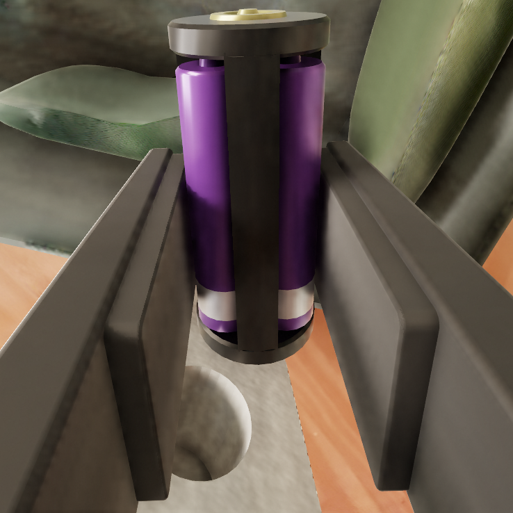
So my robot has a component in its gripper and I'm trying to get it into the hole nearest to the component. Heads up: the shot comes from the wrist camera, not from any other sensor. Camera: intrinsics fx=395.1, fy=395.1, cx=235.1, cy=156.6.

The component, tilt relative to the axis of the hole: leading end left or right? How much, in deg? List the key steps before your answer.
Leading end at [255, 316]
50 mm back along its center line: [248, 40]
If it were straight, that would be at [358, 53]
The difference has a component of 105.1 px left
At about 7.23 px/mm, that's 105.1 / 7.23 = 14.5 mm
Its rear end leans asin(14.5 / 50) = 17° that way, so its leading end points right
Answer: right, 17 degrees
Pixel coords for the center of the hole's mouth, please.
[197, 416]
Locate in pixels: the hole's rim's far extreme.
[215, 371]
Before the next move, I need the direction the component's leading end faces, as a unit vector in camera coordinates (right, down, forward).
[0.04, 0.92, 0.40]
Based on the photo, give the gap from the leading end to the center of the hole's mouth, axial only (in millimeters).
31.5 mm
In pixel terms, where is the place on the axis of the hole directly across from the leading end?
[236, 309]
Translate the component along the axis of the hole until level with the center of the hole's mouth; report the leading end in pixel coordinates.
[213, 421]
